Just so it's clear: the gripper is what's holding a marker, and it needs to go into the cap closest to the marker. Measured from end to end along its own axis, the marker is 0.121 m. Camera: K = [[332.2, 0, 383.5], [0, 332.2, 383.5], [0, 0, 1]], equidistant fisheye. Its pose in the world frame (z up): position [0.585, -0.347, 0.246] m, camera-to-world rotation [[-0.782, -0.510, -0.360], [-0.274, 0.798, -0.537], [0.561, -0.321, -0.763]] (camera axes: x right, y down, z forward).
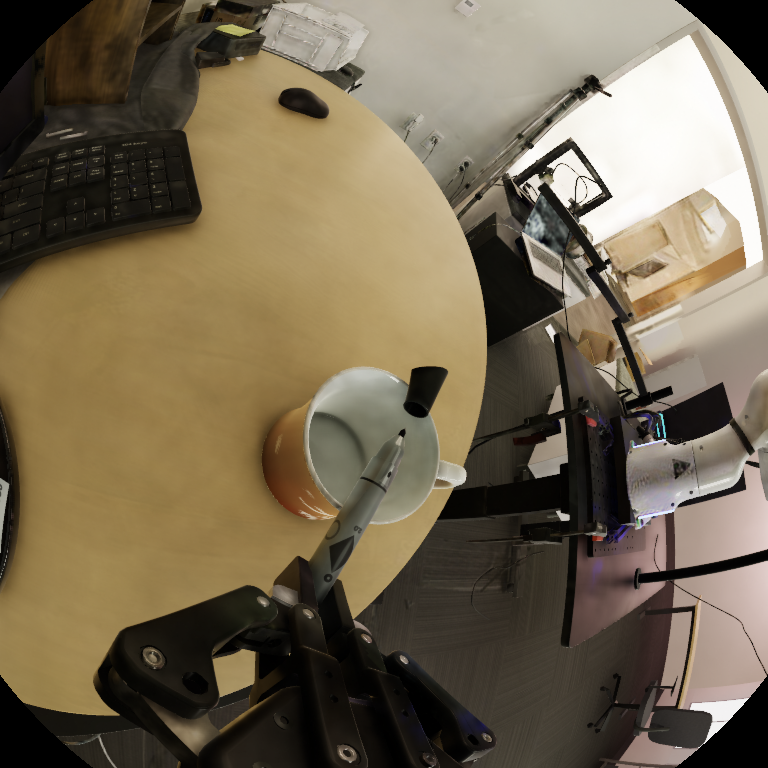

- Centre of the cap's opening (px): (415, 409)
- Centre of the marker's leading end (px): (405, 427)
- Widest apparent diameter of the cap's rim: 23 px
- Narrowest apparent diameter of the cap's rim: 13 px
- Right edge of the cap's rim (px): (426, 414)
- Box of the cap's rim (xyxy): [404, 401, 426, 417]
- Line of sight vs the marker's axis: 64°
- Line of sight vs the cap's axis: 56°
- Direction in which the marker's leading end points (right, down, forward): [0.47, -0.73, 0.51]
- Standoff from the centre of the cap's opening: 20.1 mm
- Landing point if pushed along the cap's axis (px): (418, 400)
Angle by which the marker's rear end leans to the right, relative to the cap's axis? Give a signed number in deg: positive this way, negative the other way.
-2
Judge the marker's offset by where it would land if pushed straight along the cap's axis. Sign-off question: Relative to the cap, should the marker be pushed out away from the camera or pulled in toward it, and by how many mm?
Out away from the camera, 9.5 mm
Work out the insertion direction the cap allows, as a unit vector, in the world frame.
[-0.18, -0.98, 0.01]
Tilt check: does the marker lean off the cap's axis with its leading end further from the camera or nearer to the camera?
Nearer
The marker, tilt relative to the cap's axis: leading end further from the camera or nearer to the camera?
Nearer
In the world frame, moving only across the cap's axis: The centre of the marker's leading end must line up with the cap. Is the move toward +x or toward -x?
-x
